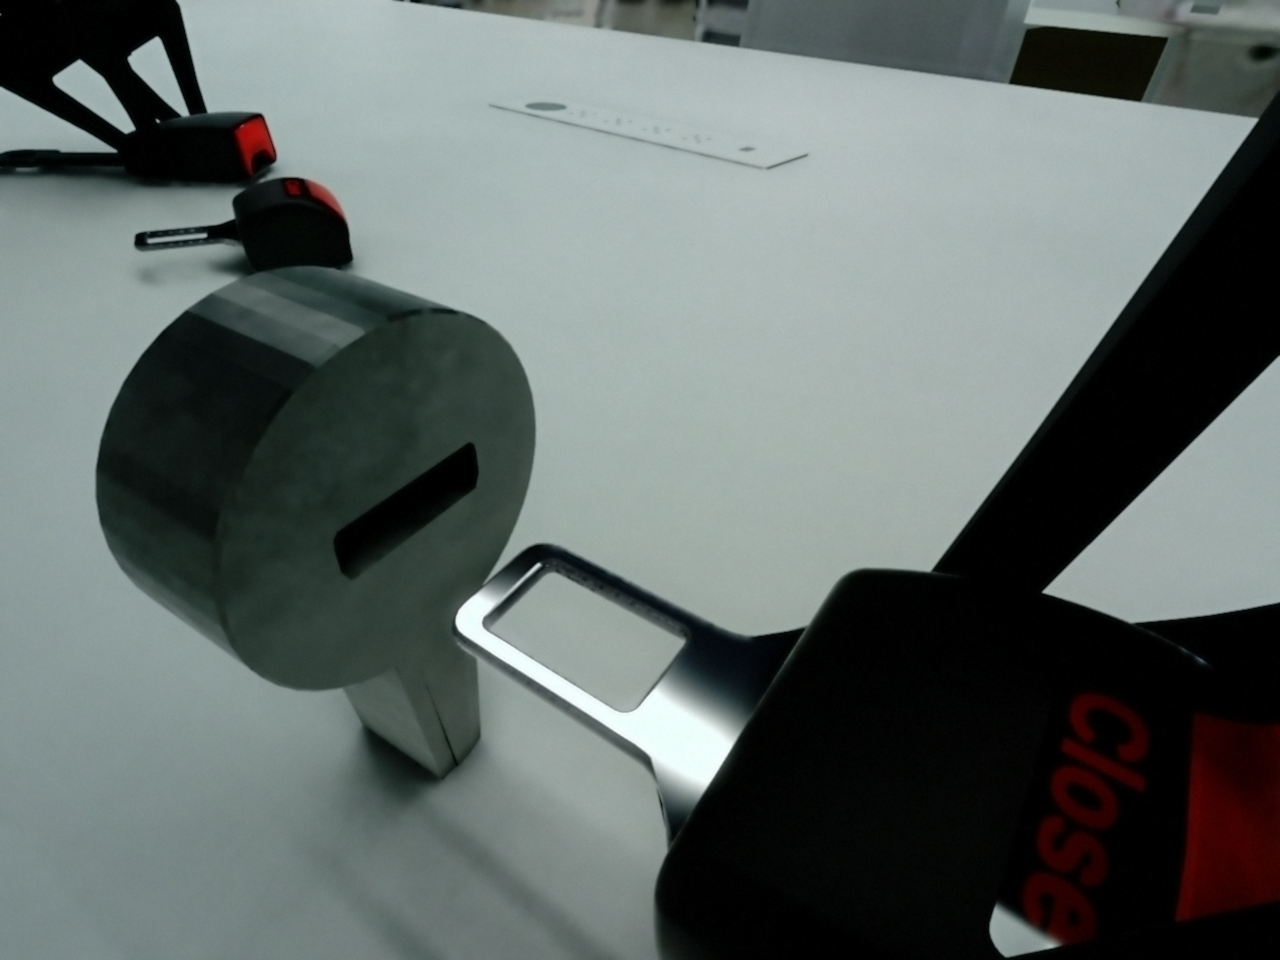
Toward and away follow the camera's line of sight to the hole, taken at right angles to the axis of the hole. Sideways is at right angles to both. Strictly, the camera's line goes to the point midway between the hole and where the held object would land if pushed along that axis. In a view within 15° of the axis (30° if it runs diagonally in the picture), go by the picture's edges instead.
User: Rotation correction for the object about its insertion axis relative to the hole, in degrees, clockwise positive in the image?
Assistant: +4.7

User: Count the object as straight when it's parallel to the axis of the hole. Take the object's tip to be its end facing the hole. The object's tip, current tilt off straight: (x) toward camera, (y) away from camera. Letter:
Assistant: y

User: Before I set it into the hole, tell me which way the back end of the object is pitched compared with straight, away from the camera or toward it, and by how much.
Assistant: Toward the camera by 4.2°

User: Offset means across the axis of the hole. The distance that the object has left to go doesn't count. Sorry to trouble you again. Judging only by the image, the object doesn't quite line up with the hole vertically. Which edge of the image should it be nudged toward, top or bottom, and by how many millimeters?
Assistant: Top, 4.1 mm

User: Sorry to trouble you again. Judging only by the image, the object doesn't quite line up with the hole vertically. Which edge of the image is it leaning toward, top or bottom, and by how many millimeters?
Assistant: Bottom, 4.1 mm

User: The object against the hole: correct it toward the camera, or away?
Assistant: toward the camera

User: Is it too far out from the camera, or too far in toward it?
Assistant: Too far out from the camera, 6.8 mm.
